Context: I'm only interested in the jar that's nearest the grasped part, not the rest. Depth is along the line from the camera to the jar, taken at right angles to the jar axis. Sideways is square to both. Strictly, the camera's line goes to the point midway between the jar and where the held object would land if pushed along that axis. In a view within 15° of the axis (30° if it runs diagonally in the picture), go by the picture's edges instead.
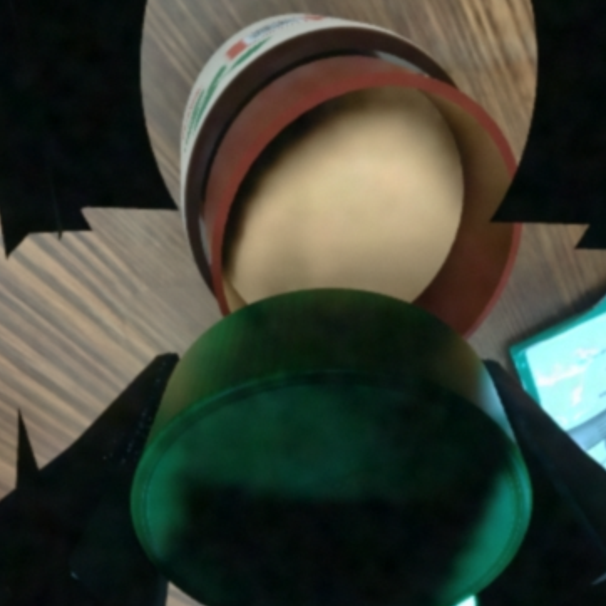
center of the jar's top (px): (372, 265)
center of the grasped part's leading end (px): (329, 444)
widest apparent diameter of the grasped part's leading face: 336 px
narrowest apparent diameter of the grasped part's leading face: 260 px
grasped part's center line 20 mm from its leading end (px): (330, 517)
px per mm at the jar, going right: 5.5
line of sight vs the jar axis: 29 degrees
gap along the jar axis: 12.6 mm
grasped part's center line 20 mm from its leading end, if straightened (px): (354, 517)
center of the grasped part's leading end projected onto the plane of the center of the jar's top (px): (316, 407)

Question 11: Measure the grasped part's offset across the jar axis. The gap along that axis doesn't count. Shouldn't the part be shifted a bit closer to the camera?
Yes

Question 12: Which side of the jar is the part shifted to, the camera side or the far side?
The far side, 24.6 mm.

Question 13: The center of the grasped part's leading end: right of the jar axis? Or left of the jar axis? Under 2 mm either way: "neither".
left

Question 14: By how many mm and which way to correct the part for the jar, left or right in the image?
22.5 mm right

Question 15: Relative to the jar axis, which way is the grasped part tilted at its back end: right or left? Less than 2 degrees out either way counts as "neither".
left

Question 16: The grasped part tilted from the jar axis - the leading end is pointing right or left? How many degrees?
right, 11 degrees

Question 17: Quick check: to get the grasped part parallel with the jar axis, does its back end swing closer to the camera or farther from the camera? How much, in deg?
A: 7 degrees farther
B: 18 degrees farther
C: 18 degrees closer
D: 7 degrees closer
A

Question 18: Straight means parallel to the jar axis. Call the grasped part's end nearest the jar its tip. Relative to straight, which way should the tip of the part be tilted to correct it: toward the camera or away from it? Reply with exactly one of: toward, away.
toward
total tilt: 13 degrees
